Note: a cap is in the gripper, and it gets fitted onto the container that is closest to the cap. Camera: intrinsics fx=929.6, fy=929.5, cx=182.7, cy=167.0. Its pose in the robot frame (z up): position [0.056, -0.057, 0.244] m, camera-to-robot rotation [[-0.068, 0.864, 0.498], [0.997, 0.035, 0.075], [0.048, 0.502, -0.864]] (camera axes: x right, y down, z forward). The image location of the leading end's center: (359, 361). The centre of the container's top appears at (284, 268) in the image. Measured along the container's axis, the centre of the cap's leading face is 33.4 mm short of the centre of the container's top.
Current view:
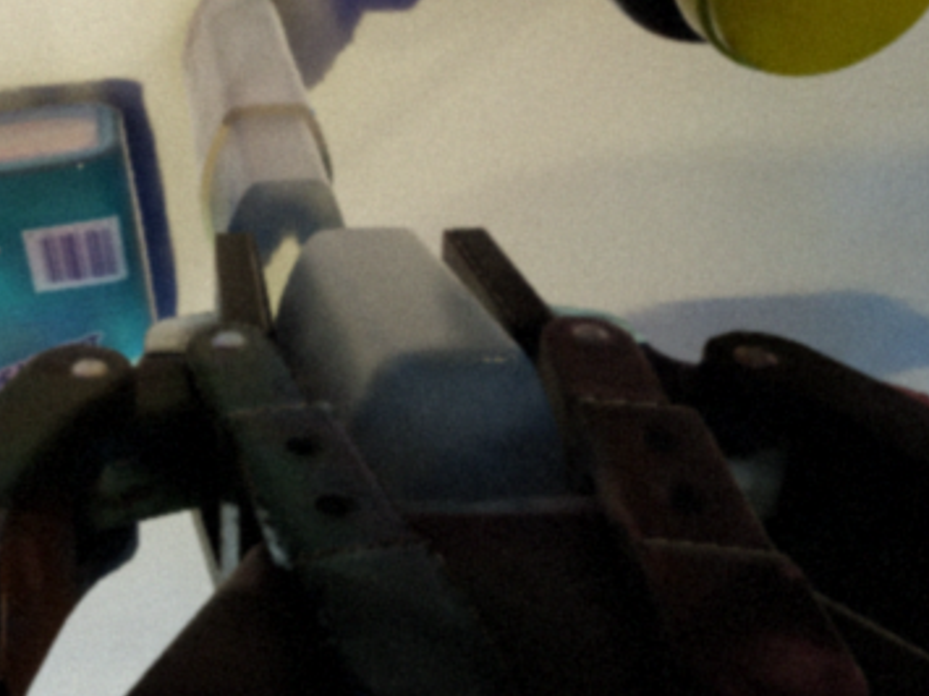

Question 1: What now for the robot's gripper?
Swing the cap's back end 5° left and 15° away from the camera, pivoting on its leading end. Shift the cap 8 mm left and 4 mm away from the camera. Then push it straight on.
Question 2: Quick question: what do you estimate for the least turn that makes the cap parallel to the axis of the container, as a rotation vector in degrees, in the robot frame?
[-1, 16, 0]
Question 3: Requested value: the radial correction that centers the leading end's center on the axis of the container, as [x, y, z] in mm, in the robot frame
[6.3, -6.5, 0.0]
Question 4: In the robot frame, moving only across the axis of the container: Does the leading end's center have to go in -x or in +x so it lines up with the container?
+x
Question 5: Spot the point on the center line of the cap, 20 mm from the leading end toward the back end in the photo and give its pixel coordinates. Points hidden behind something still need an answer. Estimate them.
(392, 426)
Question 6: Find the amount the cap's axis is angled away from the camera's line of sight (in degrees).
29
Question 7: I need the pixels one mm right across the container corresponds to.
5.2
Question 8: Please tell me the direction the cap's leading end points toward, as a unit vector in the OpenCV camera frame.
[-0.05, -0.25, 0.97]
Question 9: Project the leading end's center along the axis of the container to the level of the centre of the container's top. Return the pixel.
(322, 242)
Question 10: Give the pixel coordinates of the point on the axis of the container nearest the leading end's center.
(313, 390)
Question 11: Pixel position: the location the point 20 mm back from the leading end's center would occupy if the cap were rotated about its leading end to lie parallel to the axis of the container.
(389, 458)
